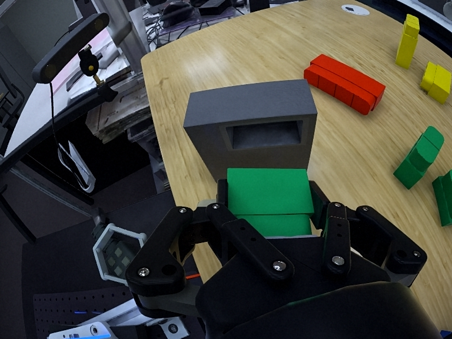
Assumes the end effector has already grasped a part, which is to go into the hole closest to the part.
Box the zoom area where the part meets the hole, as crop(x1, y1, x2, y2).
crop(160, 70, 350, 260)
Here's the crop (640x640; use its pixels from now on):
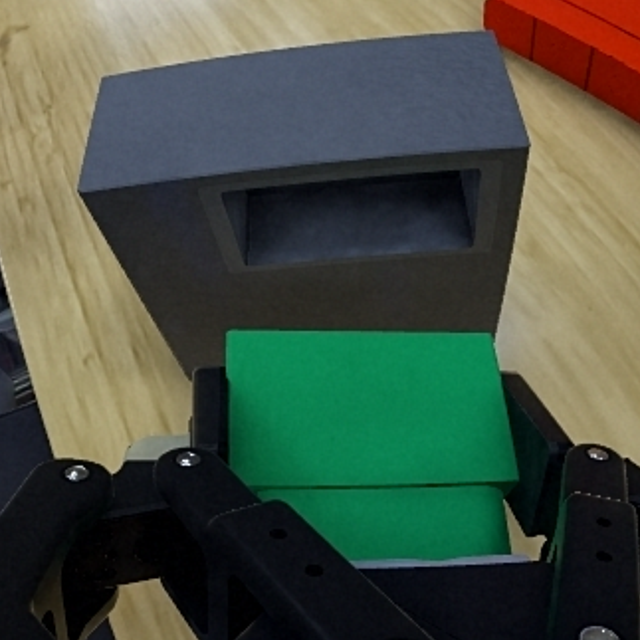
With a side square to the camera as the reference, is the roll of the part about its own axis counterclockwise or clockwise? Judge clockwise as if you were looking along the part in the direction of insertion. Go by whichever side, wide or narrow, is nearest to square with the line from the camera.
clockwise
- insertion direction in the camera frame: [0.04, -0.87, 0.49]
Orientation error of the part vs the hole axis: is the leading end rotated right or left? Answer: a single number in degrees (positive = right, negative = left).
-3
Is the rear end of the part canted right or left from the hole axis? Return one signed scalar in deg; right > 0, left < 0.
3
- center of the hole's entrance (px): (354, 220)
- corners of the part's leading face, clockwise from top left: (226, 329), (493, 332), (457, 397), (225, 397)
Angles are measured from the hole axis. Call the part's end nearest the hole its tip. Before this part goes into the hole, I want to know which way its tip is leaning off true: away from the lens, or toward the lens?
Away from the lens
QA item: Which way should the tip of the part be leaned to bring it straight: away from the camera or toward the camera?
The tip should be leaned 4° toward the camera.
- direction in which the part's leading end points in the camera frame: [0.01, -0.83, 0.56]
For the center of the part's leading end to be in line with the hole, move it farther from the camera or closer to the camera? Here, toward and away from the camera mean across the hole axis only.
closer
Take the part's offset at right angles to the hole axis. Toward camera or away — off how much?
10.6 mm away from the camera.
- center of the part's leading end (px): (353, 366)
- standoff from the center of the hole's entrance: 37.0 mm
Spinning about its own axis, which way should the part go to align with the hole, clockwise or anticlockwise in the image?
It should go anticlockwise.
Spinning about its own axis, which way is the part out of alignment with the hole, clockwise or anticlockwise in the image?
It's out clockwise.
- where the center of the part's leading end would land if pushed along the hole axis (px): (346, 244)
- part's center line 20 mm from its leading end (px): (360, 440)
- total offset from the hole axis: 10.9 mm
